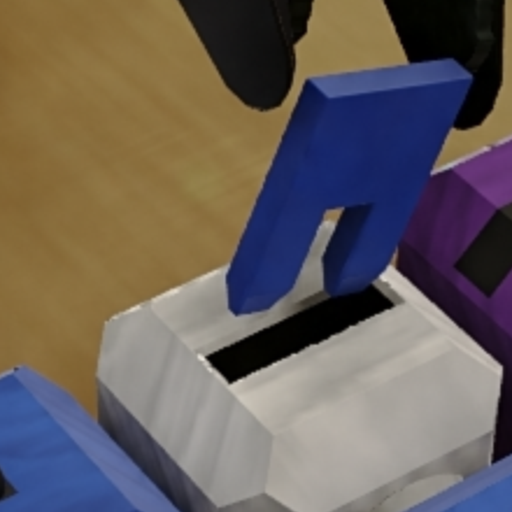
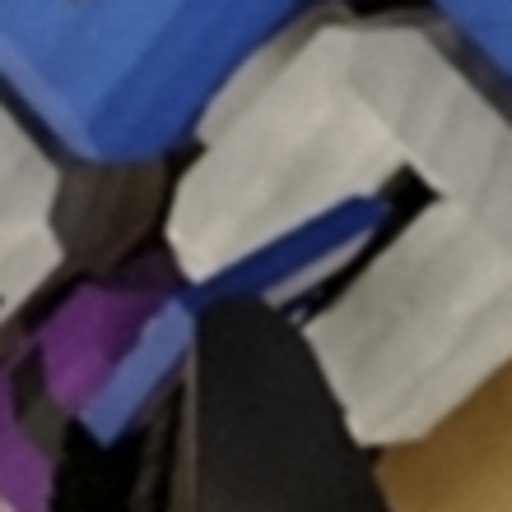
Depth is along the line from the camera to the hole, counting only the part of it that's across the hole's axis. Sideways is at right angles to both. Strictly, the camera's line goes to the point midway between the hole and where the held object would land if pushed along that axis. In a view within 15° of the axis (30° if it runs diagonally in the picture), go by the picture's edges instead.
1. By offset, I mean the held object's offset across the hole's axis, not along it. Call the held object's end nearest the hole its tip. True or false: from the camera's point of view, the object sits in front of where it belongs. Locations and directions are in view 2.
True
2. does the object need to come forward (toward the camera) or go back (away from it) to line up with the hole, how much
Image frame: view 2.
back, 0.7 mm
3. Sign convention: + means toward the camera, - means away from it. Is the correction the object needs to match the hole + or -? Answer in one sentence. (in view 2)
The correction is -.
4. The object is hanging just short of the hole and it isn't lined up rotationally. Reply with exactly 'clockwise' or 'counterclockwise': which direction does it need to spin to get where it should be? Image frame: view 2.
clockwise
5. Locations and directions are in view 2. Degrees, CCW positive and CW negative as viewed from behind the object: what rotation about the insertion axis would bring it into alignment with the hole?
-2°
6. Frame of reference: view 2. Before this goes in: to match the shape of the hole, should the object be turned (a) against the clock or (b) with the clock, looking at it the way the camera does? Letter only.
b
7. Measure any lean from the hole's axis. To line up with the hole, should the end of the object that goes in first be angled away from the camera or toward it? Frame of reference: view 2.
away
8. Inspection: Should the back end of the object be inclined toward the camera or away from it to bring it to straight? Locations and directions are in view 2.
The back end should be inclined 20° toward the camera.
